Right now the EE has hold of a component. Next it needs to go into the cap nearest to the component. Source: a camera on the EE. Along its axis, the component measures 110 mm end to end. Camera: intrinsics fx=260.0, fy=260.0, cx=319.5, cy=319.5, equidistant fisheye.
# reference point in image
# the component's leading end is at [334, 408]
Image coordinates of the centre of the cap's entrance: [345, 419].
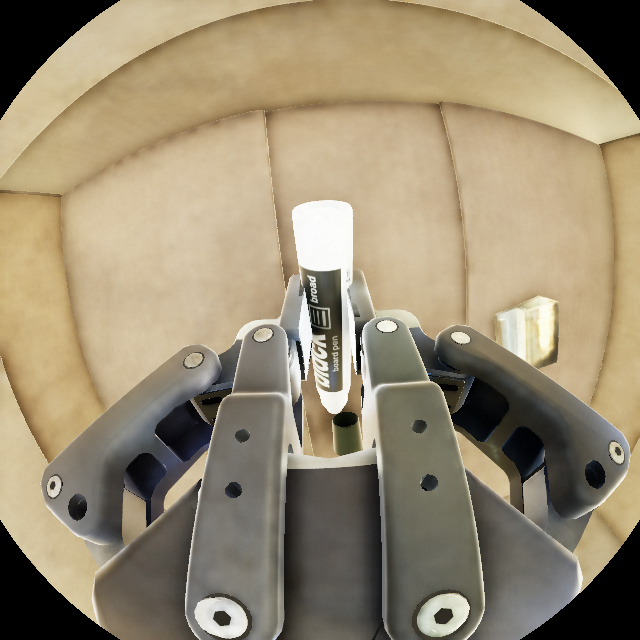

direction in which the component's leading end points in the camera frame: [0.07, 0.77, 0.63]
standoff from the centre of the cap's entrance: 7 mm
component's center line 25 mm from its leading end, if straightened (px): [329, 369]
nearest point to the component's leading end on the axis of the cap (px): [344, 410]
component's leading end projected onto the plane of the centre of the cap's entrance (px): [335, 417]
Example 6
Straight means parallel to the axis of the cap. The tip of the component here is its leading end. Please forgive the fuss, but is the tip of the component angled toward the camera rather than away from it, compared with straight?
No
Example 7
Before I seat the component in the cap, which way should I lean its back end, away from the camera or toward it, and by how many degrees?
Away from the camera, by 24.9 degrees.
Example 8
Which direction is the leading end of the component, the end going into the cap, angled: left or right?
left
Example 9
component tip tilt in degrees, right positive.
-2.8
